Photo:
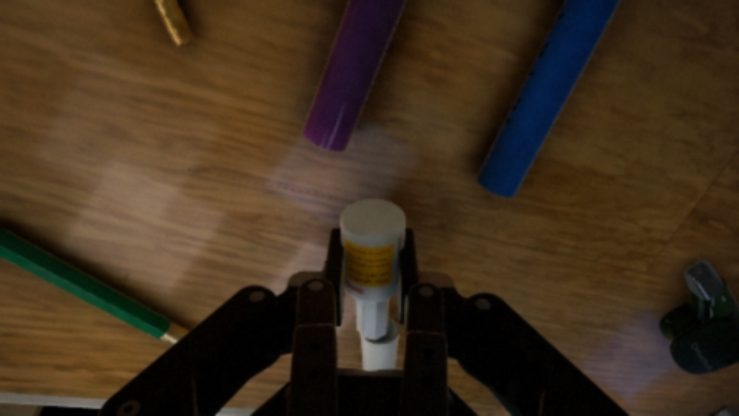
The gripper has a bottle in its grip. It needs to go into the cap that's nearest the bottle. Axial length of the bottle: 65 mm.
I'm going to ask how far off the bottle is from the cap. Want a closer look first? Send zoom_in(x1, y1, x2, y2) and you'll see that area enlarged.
zoom_in(280, 216, 480, 416)
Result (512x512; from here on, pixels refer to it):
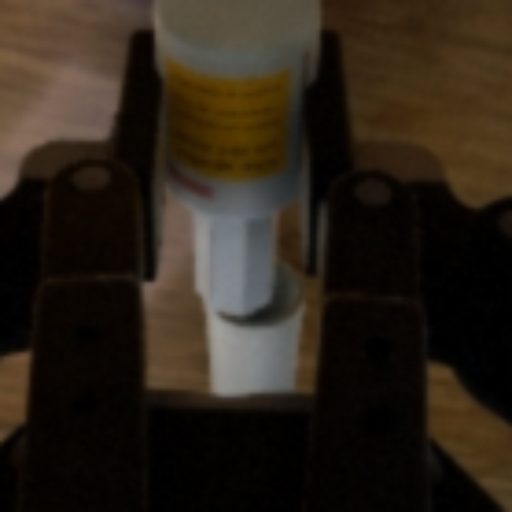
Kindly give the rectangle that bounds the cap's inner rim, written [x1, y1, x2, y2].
[212, 258, 297, 321]
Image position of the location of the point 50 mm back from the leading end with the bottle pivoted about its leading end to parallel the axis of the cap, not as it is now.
(237, 58)
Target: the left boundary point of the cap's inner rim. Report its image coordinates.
(212, 288)
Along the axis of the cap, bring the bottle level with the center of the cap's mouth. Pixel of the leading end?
(235, 316)
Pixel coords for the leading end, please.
(236, 283)
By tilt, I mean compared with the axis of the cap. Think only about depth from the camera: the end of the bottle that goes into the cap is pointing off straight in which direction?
Away from the camera
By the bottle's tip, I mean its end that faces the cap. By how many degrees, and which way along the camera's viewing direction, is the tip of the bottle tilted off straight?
5° away from the camera
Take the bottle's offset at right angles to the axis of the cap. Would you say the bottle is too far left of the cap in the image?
Yes
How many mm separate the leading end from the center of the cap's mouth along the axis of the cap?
8.5 mm
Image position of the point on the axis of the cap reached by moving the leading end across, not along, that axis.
(255, 256)
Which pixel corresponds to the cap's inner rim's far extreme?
(254, 258)
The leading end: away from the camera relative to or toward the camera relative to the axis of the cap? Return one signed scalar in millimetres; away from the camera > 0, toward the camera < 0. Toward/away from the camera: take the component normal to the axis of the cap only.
-7.0
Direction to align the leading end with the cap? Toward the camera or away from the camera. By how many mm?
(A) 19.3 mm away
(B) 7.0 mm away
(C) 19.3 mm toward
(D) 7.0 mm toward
B
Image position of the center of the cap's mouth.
(254, 288)
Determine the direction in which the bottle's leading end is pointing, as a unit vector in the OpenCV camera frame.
[0.00, 0.81, 0.58]
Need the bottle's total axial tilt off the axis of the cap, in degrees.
5°
